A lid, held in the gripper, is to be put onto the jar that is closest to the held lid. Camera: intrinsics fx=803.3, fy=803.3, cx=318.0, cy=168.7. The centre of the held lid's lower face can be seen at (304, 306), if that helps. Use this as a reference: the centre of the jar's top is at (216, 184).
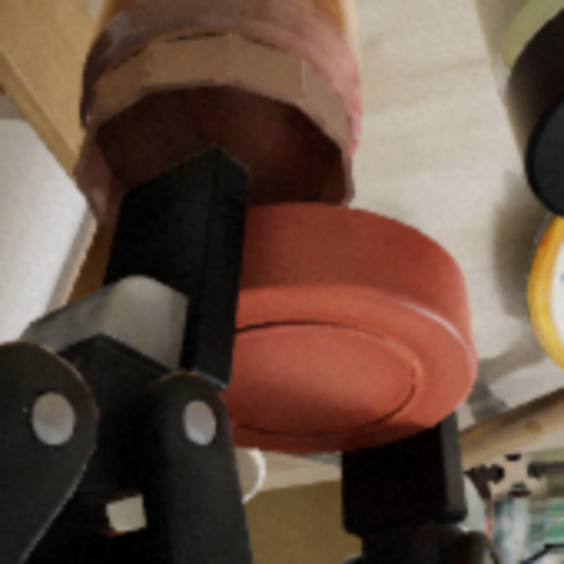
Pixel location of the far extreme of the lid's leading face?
(296, 383)
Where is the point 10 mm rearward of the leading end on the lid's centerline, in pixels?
(304, 358)
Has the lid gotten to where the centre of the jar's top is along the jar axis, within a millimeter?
No
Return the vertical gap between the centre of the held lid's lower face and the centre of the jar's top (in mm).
18
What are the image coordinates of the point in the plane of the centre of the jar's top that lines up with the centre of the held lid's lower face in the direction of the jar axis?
(303, 225)
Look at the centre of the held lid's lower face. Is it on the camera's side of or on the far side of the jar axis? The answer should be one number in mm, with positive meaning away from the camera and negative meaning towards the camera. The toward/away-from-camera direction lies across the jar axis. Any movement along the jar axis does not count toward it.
11
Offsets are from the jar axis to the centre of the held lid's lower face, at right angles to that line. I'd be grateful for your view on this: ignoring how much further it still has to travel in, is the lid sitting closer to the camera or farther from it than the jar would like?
farther
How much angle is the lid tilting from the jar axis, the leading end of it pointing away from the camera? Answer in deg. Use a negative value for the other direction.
-1.4
